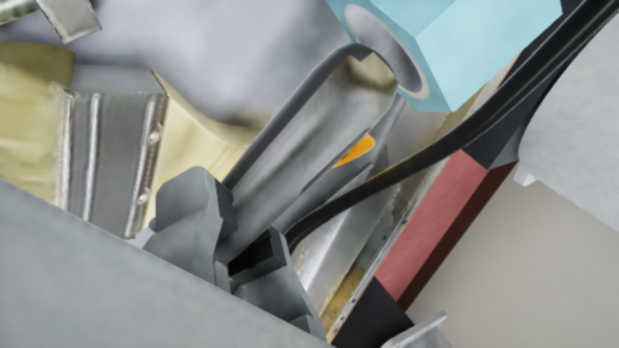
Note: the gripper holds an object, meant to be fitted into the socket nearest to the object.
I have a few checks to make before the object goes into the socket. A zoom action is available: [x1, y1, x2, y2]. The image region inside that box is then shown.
[160, 0, 470, 310]
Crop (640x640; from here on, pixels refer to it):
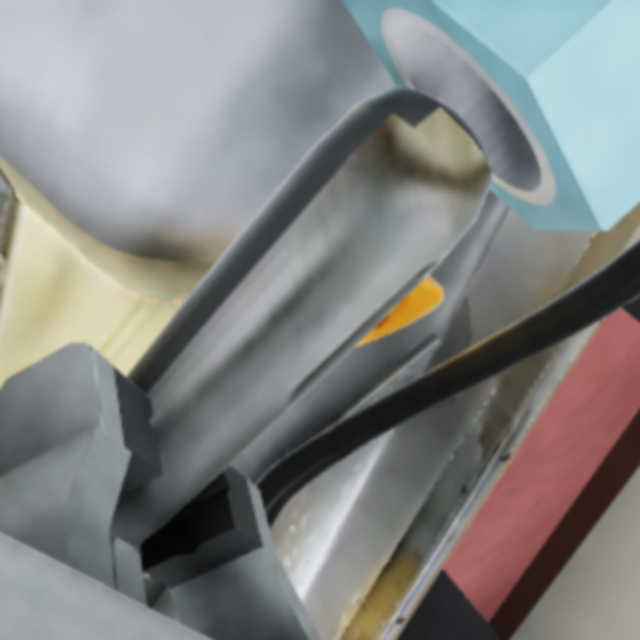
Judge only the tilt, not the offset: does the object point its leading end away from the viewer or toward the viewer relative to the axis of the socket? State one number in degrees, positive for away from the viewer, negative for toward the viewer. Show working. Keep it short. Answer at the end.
If it were straight, the object would be seen about 75° from end-on
It's seen about 71° from end-on
Its rear end leans 75 - 71 = 4° toward the viewer, so its leading end points away from the viewer
=> 4
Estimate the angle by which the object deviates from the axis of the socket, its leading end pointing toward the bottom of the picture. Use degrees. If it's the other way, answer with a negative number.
-4
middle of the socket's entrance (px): (465, 111)
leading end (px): (455, 120)
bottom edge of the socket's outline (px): (534, 190)
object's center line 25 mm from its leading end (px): (352, 231)
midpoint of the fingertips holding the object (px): (138, 429)
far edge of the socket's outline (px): (445, 129)
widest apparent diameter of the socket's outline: 214 px
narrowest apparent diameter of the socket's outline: 61 px
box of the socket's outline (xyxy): [394, 24, 541, 191]
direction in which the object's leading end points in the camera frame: [0.68, -0.73, 0.02]
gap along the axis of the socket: 1.2 mm
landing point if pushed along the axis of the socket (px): (460, 115)
